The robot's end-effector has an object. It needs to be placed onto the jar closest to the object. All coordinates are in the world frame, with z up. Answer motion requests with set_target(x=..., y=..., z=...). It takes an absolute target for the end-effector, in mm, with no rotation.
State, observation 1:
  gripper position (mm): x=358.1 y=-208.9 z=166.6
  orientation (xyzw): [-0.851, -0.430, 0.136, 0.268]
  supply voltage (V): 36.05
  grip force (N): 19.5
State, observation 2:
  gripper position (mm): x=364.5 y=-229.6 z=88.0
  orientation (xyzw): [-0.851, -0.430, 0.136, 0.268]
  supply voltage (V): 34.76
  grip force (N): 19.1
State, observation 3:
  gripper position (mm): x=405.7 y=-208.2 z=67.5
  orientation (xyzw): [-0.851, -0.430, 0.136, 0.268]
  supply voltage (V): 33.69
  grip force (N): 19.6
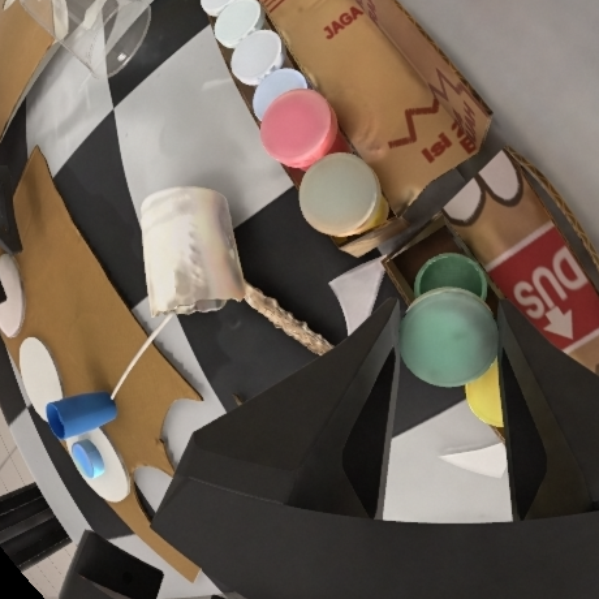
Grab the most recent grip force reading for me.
19.6 N
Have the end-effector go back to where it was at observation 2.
set_target(x=364.5, y=-229.6, z=88.0)
